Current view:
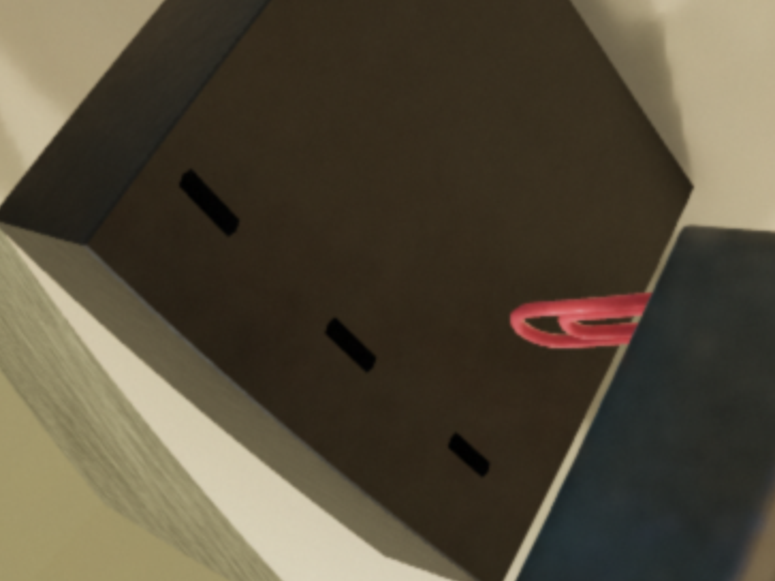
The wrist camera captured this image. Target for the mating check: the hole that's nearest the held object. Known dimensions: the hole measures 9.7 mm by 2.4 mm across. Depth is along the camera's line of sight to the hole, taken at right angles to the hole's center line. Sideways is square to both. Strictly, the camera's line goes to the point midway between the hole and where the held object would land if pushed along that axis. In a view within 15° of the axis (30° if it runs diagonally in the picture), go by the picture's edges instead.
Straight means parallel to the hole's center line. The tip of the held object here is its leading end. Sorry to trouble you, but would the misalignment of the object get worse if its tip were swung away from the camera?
No

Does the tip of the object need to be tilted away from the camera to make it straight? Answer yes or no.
yes

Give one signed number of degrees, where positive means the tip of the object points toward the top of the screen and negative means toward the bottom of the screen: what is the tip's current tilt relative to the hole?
-11

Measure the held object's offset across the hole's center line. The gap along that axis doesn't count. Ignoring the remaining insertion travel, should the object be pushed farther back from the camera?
No.

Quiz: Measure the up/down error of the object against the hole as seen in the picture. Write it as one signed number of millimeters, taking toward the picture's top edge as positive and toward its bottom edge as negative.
+6 mm

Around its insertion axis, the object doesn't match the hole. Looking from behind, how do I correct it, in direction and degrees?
Clockwise by 4°

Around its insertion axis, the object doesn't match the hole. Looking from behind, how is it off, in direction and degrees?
Counter-clockwise by 4°

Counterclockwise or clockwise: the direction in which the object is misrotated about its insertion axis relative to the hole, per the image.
counterclockwise
